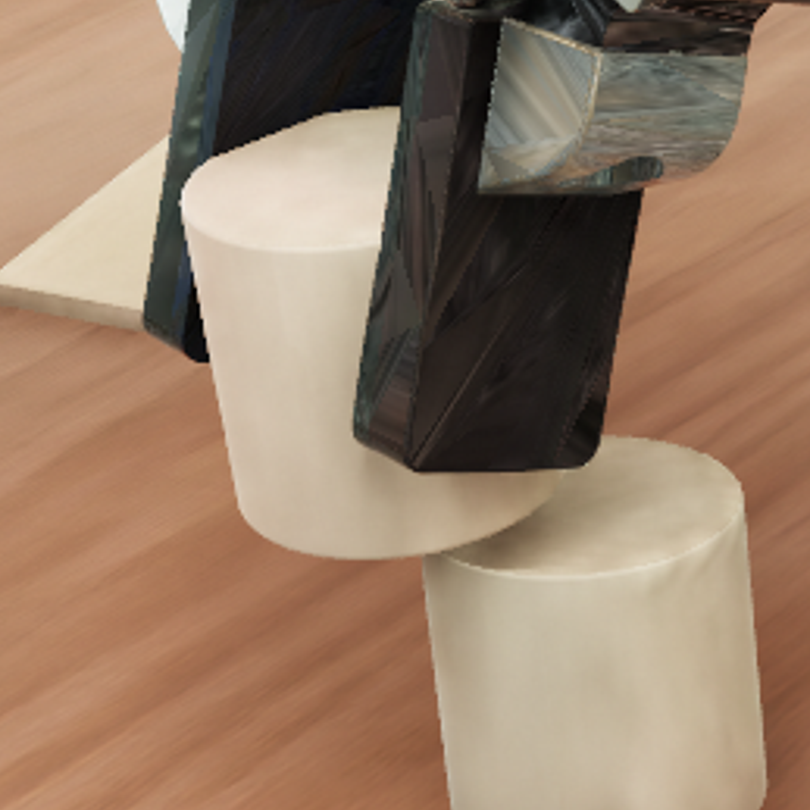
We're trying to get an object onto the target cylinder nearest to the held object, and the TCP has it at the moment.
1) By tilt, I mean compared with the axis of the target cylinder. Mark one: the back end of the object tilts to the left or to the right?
left
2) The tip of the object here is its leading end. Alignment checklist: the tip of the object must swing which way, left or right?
left
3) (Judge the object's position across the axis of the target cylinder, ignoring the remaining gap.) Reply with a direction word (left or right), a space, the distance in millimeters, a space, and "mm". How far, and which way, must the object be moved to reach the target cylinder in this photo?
right 15 mm
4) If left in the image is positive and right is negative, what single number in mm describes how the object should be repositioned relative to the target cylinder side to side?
-15 mm
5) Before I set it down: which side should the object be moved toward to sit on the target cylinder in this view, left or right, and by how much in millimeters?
Right, 15 millimeters
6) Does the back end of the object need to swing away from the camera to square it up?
Yes
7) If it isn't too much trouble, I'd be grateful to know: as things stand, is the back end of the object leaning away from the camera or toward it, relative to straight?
Toward
